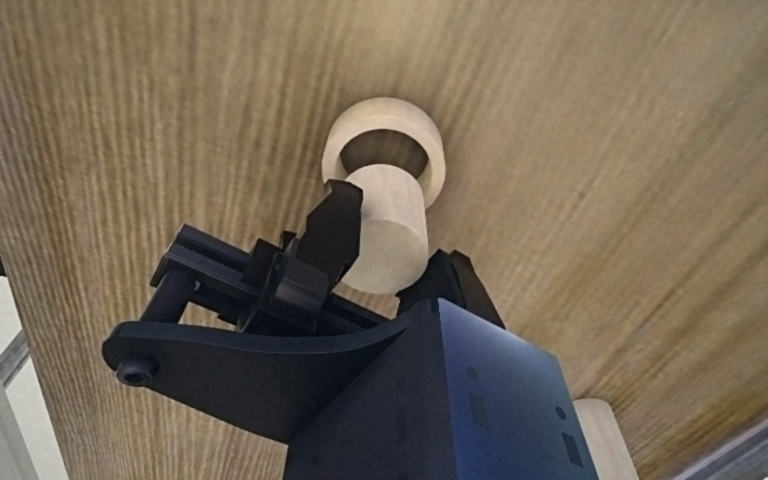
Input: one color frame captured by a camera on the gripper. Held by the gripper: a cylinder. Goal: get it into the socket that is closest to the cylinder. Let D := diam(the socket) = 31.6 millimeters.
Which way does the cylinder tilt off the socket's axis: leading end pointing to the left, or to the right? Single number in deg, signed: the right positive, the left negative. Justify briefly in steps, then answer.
Leading end at (380, 201)
30 mm back along its center line: (378, 258)
If it were straight, that would be at (377, 259)
The difference has a component of 1.3 px to the right
At about 3.48 px/mm, that's 1.3 / 3.48 = 0.4 mm
Its rear end leans asin(0.4 / 30) = 1° that way, so its leading end points to the left
So: -1
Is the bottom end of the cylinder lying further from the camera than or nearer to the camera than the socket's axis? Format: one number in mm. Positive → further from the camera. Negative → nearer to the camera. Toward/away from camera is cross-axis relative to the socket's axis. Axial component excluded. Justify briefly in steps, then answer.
Leading end at (380, 201), socket at (383, 174)
Gap along the axis ≈ 2.5 mm
Pushed straight in, it lands at (381, 197)
Its miss has a component of 23.3 px further from the camera
Scale that way ≈ 2.54 px/mm
Offset = 23.3 / 2.54 = 9.2 mm
So: 9.2
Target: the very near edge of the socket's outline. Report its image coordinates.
(385, 129)
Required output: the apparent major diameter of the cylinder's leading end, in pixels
85
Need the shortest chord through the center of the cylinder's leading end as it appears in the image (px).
72
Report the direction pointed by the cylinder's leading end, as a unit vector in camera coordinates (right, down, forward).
[0.01, -0.61, 0.79]
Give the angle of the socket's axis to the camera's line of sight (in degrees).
30
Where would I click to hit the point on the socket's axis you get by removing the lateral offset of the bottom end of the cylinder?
(383, 178)
